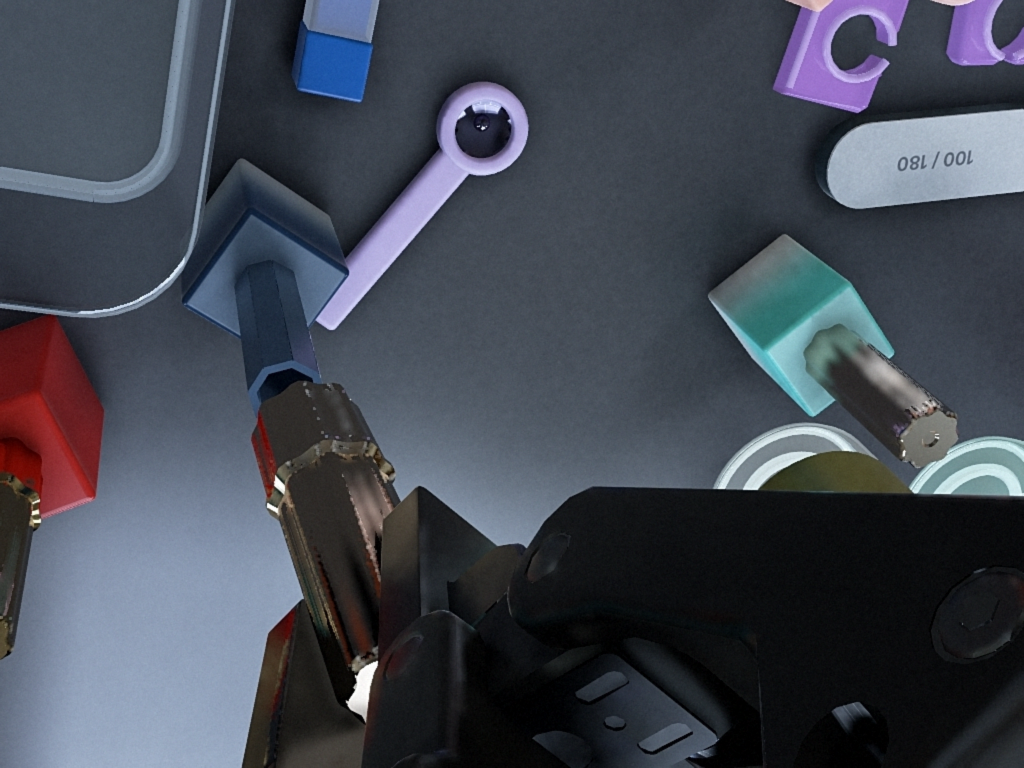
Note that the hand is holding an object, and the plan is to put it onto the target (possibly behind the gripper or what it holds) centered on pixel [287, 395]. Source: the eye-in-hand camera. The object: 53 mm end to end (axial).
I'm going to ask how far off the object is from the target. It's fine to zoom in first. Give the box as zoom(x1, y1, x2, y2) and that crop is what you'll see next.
zoom(70, 200, 560, 690)
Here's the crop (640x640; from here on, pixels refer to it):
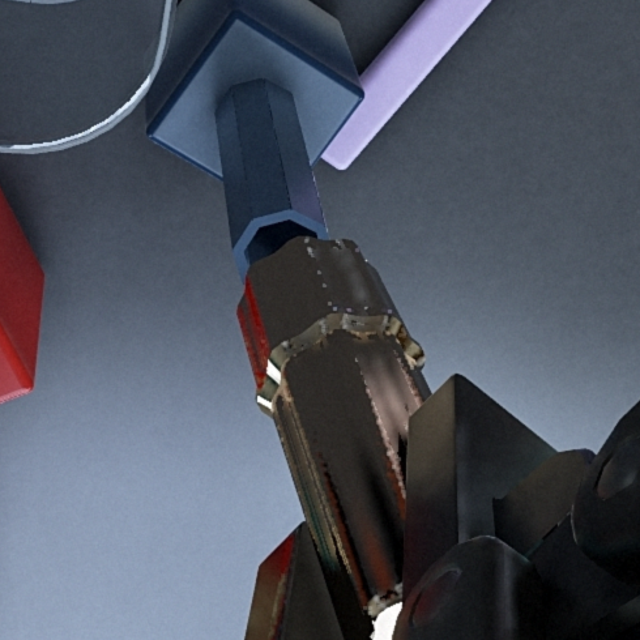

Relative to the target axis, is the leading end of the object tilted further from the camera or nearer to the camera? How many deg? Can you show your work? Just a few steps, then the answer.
Leading end at (308, 294)
30 mm back along its center line: (376, 465)
If it were straight, that would be at (338, 435)
The difference has a component of 40.5 px further from the camera
At about 8.25 px/mm, that's 40.5 / 8.25 = 4.9 mm
Its tail end leans asin(4.9 / 30) = 9° that way, so its leading end points nearer to the camera
Answer: 9° nearer

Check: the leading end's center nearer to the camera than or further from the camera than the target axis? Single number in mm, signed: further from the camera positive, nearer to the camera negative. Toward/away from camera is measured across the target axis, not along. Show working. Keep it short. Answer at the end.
Leading end at (308, 294), target at (283, 255)
Gap along the axis ≈ 26.6 mm
Pushed straight on, it lands at (288, 199)
Its miss has a component of 54.0 px nearer to the camera
Scale that way ≈ 6.84 px/mm
Offset = 54.0 / 6.84 = 7.9 mm
Answer: -7.9

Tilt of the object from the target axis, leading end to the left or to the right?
left
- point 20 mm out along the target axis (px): (297, 328)
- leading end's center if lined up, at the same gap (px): (302, 355)
